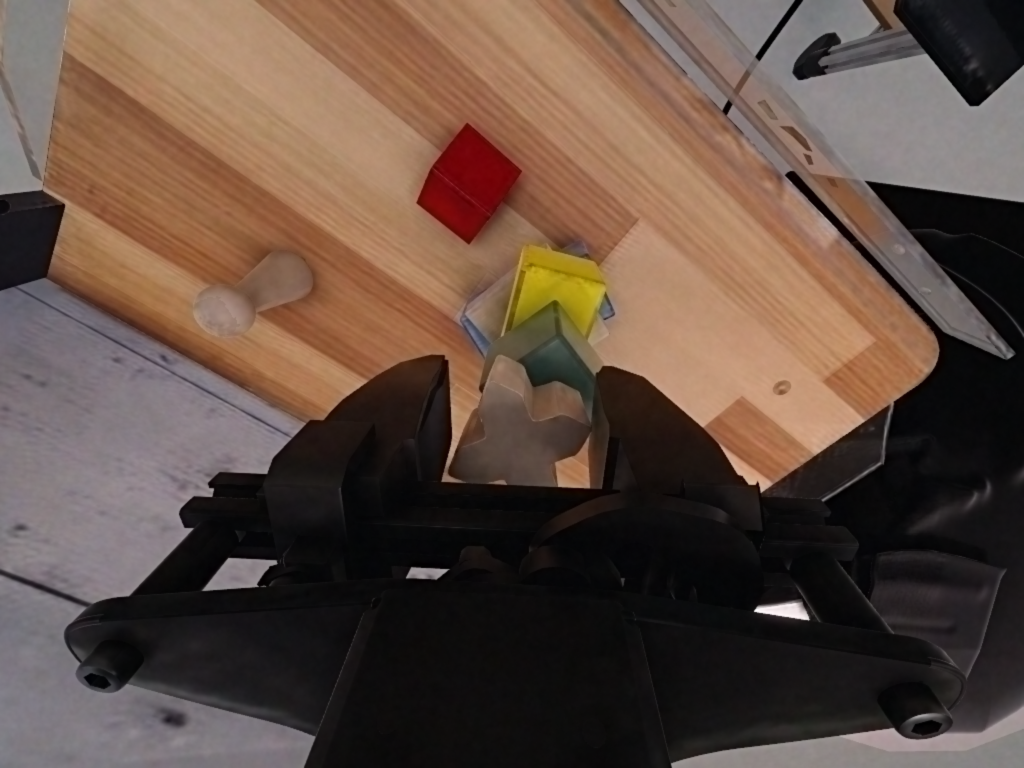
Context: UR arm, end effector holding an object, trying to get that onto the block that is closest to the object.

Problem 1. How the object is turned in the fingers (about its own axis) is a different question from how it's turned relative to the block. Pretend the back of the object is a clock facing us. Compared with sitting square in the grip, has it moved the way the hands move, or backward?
It has moved the way the hands move, 23.0°.

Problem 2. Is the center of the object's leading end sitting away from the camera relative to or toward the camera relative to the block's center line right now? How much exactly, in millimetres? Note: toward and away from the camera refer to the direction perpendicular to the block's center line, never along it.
0.3 mm toward

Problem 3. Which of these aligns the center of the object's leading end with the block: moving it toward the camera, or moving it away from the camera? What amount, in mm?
0.3 mm away

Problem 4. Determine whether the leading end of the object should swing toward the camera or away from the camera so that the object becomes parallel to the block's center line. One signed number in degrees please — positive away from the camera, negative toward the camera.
-13.1

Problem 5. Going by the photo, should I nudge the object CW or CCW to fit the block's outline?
Nudge it 28.1° CW.

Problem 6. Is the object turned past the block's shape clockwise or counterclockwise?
counterclockwise
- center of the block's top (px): (548, 400)
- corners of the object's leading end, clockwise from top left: (498, 352), (582, 390), (541, 466), (462, 431)
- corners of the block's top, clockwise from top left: (476, 390), (560, 333), (619, 410), (537, 456)
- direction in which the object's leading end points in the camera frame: [0.04, -0.29, 0.96]
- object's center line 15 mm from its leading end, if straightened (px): (519, 445)
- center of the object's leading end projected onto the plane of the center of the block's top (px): (521, 399)
